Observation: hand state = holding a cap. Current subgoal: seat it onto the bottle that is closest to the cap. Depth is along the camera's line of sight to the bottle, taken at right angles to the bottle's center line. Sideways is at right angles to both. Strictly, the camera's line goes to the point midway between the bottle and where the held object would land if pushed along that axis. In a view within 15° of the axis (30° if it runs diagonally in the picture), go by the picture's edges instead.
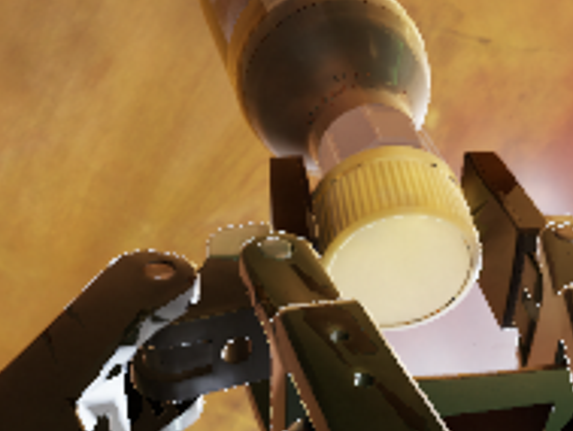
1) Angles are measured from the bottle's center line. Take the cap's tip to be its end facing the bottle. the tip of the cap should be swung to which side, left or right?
left
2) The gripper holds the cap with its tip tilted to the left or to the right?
The tip is tilted to the right.
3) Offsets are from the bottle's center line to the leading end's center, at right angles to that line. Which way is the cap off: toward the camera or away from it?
Toward the camera, 2 mm.
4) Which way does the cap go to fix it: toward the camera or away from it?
Away from the camera, 2 mm.
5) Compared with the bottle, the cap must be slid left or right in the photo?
Right
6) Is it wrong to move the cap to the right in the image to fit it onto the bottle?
No
